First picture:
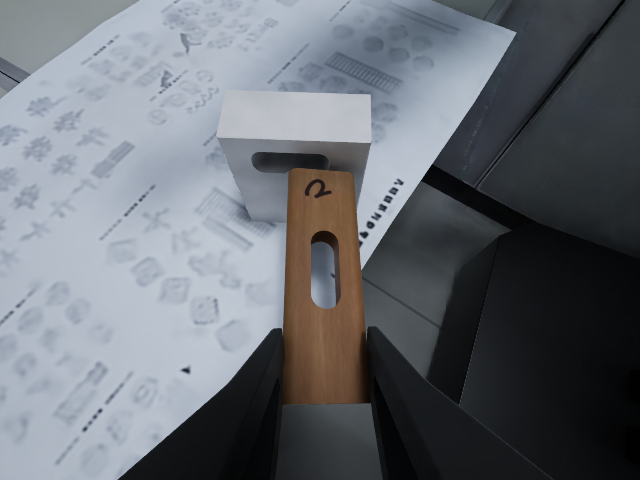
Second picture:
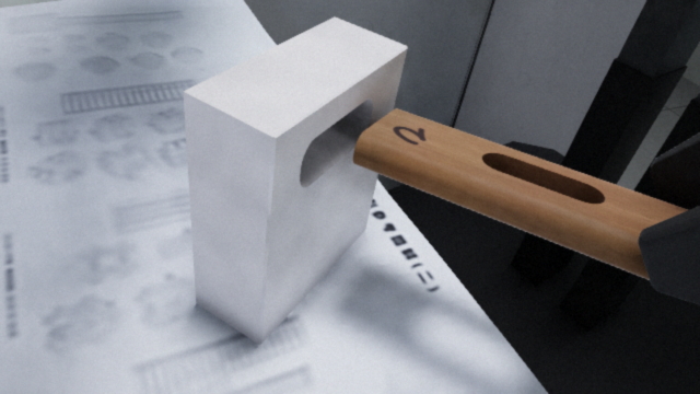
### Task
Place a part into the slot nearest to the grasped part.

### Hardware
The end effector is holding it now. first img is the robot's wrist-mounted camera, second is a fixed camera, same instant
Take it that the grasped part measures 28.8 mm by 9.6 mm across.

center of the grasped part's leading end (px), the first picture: x=321, y=176
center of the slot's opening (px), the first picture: x=290, y=163
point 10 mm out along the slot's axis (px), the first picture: x=288, y=183
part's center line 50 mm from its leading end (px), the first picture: x=323, y=286
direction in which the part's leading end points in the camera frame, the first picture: [-0.02, -0.89, 0.45]
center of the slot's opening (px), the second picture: x=338, y=141
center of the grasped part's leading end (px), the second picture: x=377, y=135
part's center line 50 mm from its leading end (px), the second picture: x=556, y=201
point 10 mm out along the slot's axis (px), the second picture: x=371, y=157
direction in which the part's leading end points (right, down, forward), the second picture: [-0.88, -0.37, 0.31]
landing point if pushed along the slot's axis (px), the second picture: x=363, y=128
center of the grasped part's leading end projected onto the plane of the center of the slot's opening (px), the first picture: x=321, y=168
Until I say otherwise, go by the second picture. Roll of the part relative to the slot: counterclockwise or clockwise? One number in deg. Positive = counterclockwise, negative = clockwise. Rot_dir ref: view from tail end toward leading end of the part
-8.2
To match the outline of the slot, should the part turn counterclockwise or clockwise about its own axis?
counterclockwise
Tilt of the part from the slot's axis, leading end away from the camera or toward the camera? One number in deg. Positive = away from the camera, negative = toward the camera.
-0.8
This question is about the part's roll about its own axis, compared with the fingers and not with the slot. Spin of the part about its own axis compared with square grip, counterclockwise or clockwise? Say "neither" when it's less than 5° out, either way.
clockwise
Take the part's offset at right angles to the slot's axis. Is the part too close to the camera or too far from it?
Too far
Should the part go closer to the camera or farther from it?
Closer
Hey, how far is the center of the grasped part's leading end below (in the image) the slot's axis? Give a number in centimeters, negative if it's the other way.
-0.60
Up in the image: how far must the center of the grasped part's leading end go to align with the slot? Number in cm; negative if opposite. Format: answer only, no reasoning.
-0.60
